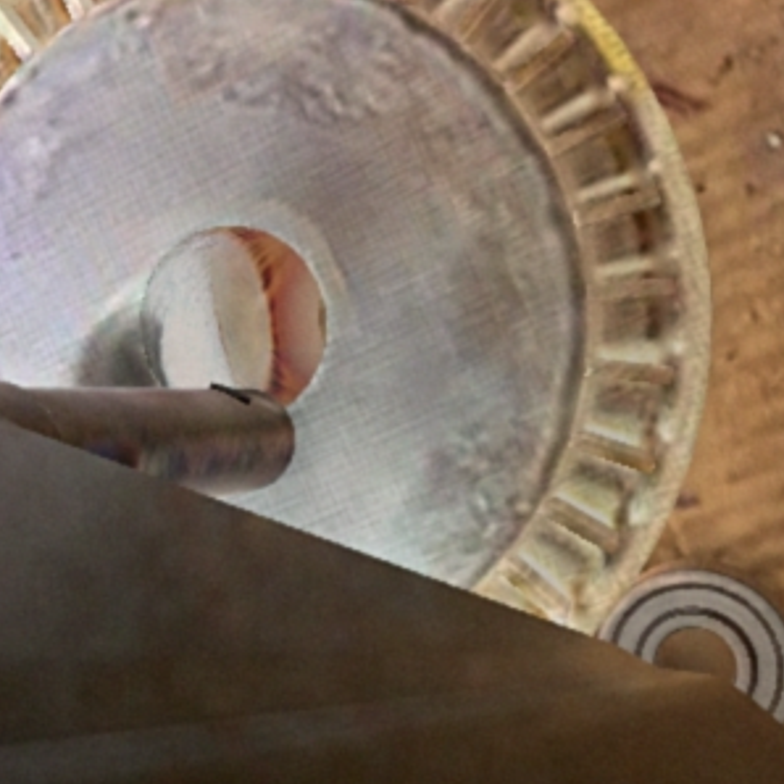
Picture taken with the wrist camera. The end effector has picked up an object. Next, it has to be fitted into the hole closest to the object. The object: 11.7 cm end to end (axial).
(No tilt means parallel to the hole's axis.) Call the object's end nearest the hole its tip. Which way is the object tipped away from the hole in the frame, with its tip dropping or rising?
dropping

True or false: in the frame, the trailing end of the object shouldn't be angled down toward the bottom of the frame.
False

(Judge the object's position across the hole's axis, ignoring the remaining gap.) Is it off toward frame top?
No

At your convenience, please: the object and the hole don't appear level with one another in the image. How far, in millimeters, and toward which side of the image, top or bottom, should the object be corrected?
Toward the top, 16 mm
